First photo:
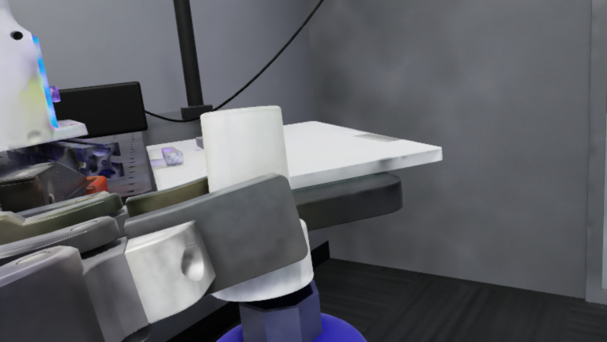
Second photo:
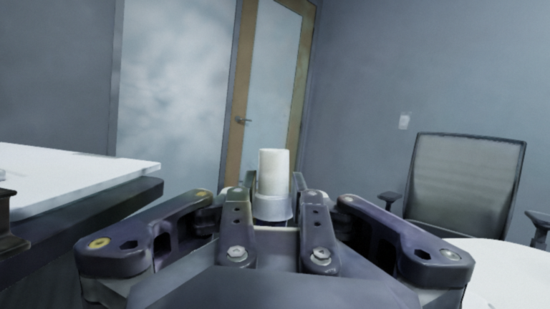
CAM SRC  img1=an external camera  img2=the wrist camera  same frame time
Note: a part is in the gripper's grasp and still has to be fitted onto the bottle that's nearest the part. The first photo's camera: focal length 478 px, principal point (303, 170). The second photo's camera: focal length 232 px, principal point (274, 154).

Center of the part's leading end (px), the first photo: (261, 282)
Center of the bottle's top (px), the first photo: (277, 291)
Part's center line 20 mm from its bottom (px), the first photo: (253, 210)
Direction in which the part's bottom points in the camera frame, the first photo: [0.11, 0.99, 0.09]
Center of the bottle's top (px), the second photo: (272, 217)
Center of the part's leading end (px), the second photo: (272, 214)
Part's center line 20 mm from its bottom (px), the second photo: (273, 187)
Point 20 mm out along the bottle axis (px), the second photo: (275, 191)
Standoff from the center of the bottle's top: 3.9 mm
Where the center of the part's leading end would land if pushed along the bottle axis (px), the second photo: (272, 219)
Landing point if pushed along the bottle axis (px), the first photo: (263, 295)
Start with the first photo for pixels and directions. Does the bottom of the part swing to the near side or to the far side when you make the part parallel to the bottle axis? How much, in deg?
6 deg to the far side
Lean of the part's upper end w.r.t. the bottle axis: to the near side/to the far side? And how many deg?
6 deg to the far side
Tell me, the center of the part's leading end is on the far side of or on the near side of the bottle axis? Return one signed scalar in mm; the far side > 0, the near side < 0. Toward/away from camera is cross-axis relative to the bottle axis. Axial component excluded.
-0.9
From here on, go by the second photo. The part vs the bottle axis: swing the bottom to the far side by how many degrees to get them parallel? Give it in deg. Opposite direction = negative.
+1
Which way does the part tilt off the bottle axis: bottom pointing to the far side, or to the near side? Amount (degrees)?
1 deg to the near side
